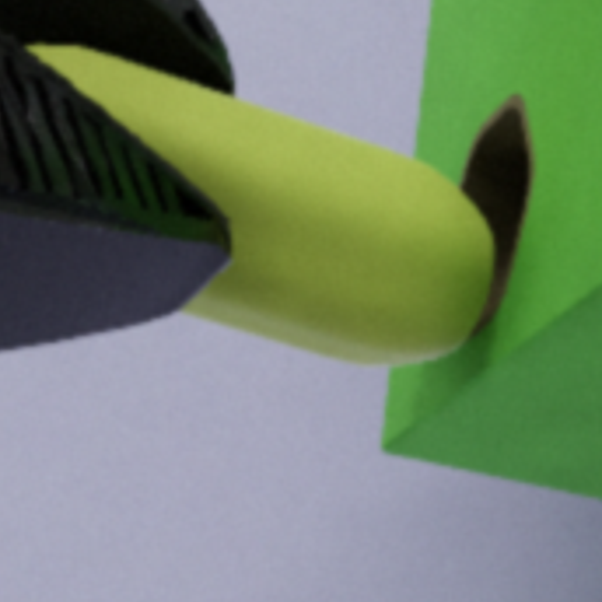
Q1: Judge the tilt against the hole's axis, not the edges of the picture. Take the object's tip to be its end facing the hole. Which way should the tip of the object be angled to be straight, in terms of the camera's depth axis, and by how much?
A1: Toward the camera, 5°
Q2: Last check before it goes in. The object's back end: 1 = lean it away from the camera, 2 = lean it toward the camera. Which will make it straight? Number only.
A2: 1
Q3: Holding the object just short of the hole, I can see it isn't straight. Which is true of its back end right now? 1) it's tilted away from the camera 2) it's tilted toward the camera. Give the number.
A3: 2
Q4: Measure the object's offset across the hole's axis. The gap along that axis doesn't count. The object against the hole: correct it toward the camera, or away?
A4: away
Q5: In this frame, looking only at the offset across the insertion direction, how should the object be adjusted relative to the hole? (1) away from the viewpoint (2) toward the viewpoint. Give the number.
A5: 1
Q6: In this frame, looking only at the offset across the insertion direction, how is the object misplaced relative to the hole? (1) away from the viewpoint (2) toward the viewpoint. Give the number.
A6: 2
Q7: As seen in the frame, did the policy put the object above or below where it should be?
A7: Below
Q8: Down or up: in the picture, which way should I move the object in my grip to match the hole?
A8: up
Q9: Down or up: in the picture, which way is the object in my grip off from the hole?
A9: down
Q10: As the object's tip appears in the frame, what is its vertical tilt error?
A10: Tip tilted down
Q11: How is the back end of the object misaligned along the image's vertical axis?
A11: Tilted up
